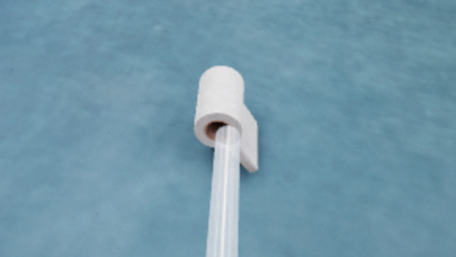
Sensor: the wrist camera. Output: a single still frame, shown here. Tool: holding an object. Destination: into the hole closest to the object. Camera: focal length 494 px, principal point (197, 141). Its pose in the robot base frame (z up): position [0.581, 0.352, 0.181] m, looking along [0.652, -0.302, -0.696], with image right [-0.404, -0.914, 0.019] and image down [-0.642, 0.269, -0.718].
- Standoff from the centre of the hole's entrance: 2.3 mm
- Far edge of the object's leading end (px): (227, 145)
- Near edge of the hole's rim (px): (218, 121)
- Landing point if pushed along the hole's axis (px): (228, 132)

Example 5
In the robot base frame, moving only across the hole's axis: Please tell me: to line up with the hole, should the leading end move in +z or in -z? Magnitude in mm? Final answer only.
+z, 0.3 mm
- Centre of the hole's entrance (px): (218, 131)

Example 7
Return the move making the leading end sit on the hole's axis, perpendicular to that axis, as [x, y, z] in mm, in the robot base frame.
[2.2, 4.0, 0.3]
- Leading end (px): (227, 135)

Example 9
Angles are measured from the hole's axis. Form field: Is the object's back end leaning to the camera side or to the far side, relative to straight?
The back end leans 6° to the camera side.
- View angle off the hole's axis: 43°
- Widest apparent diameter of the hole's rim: 25 px
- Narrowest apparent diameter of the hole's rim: 18 px
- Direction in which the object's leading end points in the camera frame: [0.08, -0.62, 0.78]
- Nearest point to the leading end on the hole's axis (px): (217, 134)

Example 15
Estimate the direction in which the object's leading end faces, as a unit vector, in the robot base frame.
[0.87, -0.47, -0.10]

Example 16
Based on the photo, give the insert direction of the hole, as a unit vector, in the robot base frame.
[0.88, -0.48, 0.00]
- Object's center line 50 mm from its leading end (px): (223, 217)

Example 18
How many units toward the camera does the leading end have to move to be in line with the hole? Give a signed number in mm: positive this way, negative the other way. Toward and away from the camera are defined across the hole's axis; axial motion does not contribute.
0.4
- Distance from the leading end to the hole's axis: 4.6 mm
